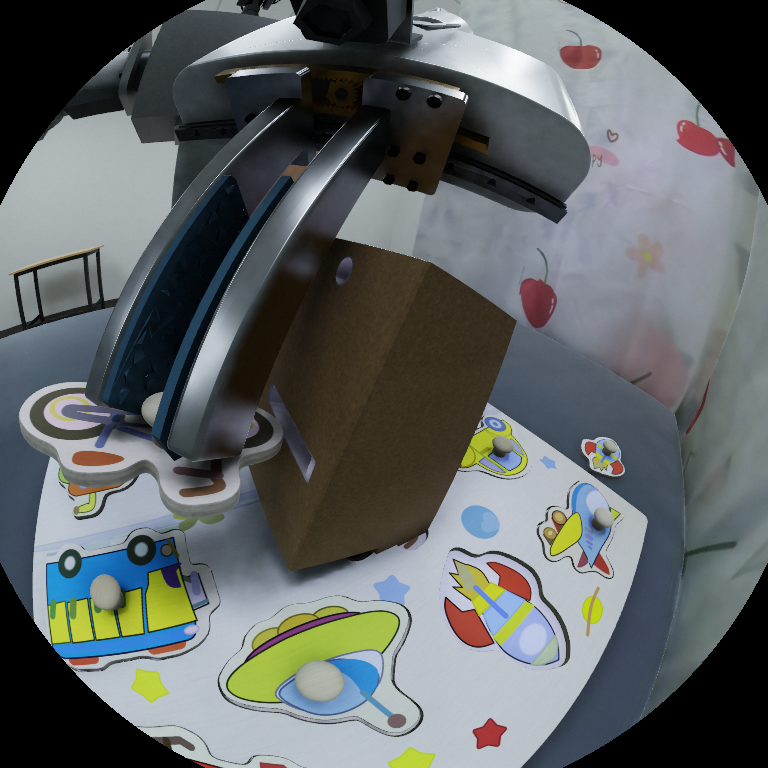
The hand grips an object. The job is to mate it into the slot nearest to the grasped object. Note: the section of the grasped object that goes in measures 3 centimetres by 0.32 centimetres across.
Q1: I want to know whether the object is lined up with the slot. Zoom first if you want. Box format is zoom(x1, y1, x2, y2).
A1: zoom(0, 170, 410, 580)
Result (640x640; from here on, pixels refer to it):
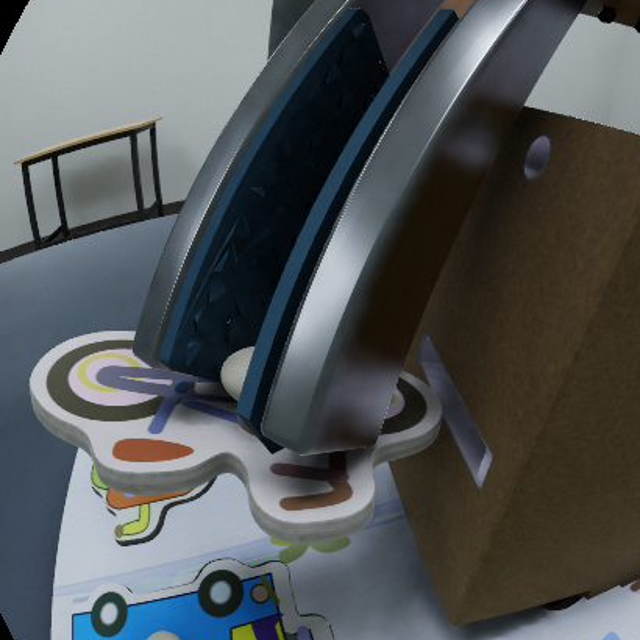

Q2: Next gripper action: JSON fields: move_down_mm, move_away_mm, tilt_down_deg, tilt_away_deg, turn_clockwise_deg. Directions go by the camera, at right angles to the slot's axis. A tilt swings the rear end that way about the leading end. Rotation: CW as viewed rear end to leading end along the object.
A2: {"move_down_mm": -1.2, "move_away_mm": -1.4, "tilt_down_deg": 0, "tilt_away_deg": -1, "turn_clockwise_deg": 9}

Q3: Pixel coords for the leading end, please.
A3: [437, 404]

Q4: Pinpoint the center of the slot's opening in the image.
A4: [447, 398]

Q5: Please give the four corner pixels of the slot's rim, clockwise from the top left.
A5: [427, 334], [487, 448], [475, 479], [419, 361]

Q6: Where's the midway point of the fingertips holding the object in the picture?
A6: [250, 397]

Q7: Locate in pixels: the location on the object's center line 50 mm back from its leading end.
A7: [152, 379]

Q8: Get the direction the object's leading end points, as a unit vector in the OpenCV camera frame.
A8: [0.75, 0.11, 0.65]

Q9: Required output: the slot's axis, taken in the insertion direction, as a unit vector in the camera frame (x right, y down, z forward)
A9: [0.74, 0.11, 0.66]

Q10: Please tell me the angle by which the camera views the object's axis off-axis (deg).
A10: 69°

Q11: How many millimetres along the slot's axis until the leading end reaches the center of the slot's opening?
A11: 1.3 mm

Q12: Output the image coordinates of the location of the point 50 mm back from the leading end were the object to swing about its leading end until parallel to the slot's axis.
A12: [151, 381]

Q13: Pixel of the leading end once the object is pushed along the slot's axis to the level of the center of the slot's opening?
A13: [443, 404]
